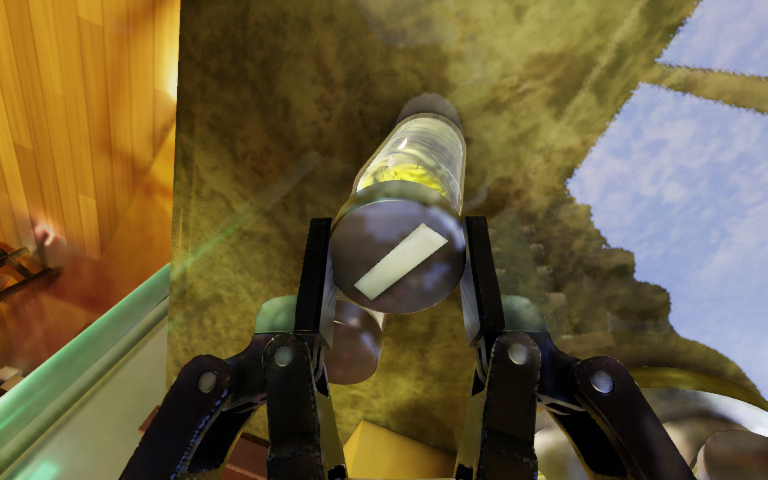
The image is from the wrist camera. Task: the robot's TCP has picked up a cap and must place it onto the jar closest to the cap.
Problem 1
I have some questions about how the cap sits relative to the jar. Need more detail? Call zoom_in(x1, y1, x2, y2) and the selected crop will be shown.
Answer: zoom_in(320, 110, 540, 330)
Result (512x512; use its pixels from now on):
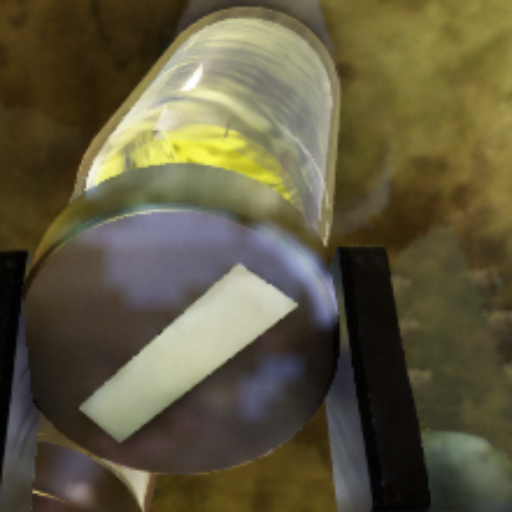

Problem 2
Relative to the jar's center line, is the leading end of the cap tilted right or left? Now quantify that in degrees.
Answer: 6° left

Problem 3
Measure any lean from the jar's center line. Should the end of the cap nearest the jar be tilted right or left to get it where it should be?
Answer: right

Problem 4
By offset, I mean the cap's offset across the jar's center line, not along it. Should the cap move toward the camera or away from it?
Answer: toward

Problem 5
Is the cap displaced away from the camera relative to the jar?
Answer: Yes

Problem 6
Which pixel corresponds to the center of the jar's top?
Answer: [186, 254]

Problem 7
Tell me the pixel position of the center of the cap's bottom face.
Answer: [180, 305]

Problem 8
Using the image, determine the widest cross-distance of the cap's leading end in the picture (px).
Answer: 307

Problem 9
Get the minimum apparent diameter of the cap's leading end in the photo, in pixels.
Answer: 262

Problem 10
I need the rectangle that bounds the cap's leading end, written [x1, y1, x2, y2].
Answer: [29, 162, 336, 424]

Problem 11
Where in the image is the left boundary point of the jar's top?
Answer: [61, 219]

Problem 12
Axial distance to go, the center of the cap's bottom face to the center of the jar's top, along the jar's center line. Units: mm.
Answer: 5 mm

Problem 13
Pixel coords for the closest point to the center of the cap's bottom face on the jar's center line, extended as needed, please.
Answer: [182, 270]

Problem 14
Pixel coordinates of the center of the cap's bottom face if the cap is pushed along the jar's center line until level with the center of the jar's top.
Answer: [185, 289]

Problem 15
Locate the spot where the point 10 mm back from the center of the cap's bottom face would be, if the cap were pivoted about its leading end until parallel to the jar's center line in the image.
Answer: [170, 341]
